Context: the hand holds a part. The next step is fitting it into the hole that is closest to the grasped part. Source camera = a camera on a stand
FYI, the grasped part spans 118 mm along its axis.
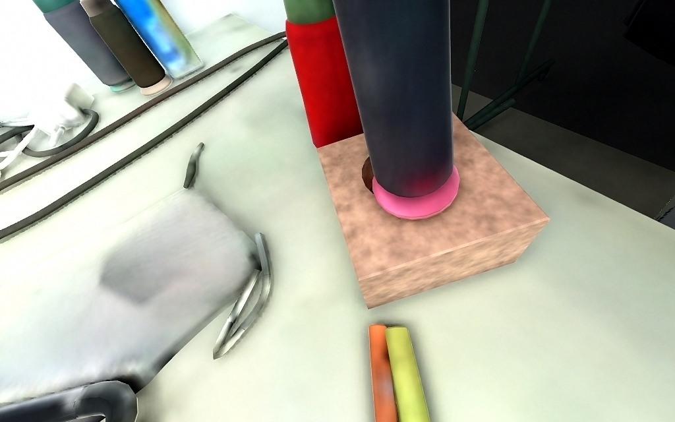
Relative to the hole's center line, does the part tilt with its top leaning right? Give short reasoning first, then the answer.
Leading end at (414, 185)
50 mm back along its center line: (404, 91)
If it were straight, that would be at (420, 89)
The difference has a component of 15.9 px left
At about 3.07 px/mm, that's 15.9 / 3.07 = 5.2 mm
Its top leans asin(5.2 / 50) = 6° that way, so its leading end points right
=> No
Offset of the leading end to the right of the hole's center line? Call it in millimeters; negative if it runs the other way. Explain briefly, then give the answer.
Leading end at (414, 185), hole at (399, 170)
Gap along the axis ≈ 3.9 mm
Pushed straight in, it lands at (413, 190)
Its miss has a component of 14.6 px right
Scale that way ≈ 2.0 px/mm
Offset = 14.6 / 2.0 = 7.3 mm
=> 7.3
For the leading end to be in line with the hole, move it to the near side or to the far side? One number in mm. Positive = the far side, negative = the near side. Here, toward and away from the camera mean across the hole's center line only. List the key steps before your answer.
Leading end at (414, 185), hole at (399, 170)
Gap along the axis ≈ 3.9 mm
Pushed straight in, it lands at (413, 190)
Its miss has a component of 19.7 px to the near side
Scale that way ≈ 1.48 px/mm
Offset = 19.7 / 1.48 = 13.3 mm
=> 13.3
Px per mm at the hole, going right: 1.9
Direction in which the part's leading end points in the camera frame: [0.29, 0.56, 0.78]
